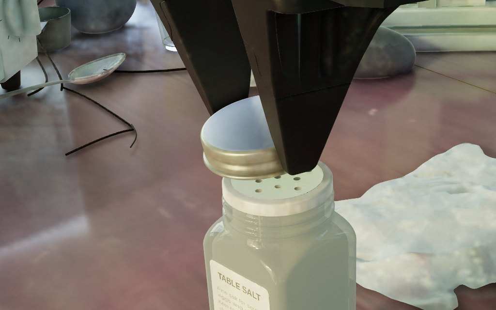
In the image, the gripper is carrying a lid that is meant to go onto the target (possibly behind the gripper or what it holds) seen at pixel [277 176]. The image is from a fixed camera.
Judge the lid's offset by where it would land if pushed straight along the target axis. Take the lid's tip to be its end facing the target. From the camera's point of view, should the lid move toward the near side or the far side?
Toward the near side.
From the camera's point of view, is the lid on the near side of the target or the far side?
The far side.
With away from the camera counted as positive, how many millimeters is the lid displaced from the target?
6 mm
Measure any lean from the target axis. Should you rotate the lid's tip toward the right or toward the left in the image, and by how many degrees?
Toward the left, 8°
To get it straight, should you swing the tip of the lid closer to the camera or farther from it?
closer
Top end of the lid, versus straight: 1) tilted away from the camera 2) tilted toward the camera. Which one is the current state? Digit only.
2
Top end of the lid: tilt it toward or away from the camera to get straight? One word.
away
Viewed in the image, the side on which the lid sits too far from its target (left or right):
Left
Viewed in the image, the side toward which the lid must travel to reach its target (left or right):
Right
